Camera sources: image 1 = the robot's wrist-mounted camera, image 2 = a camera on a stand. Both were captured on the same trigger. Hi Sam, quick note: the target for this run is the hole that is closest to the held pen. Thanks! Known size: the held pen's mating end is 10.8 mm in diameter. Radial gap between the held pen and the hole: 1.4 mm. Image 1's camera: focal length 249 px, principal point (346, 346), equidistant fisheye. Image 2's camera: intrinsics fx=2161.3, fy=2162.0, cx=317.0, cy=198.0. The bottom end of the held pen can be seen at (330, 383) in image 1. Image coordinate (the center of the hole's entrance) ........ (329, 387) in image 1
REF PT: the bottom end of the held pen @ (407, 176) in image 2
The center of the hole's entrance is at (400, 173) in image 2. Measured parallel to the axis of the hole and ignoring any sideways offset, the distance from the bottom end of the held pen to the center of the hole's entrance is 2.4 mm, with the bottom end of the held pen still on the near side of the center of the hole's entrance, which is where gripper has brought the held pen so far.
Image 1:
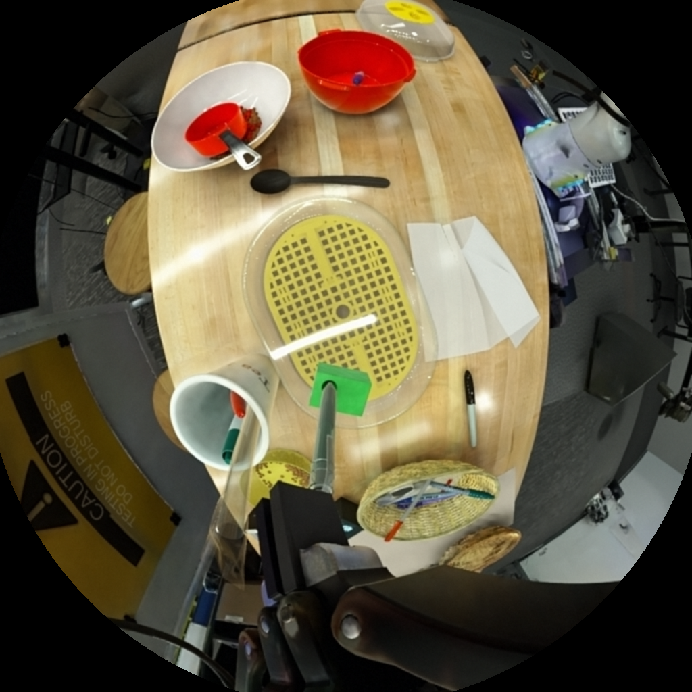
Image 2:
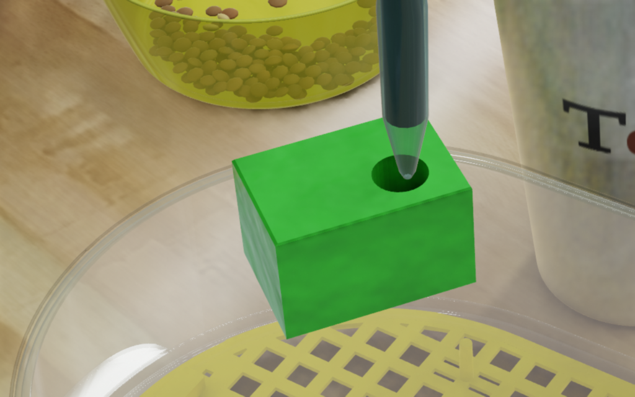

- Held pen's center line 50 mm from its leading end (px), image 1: (327, 411)
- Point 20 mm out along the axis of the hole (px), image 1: (329, 397)
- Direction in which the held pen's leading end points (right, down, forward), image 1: [-0.03, -0.22, 0.97]
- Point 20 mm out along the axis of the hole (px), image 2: (395, 106)
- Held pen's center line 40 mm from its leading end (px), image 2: (402, 36)
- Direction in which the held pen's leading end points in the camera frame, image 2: [0.05, 0.76, 0.64]
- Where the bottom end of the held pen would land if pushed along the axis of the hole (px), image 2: (408, 184)
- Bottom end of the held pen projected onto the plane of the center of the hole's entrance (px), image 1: (330, 382)
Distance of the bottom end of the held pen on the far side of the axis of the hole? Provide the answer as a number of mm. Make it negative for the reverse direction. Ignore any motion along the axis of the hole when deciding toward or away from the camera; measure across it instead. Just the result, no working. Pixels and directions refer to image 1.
-4.5
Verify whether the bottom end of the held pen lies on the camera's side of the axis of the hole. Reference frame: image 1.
Yes
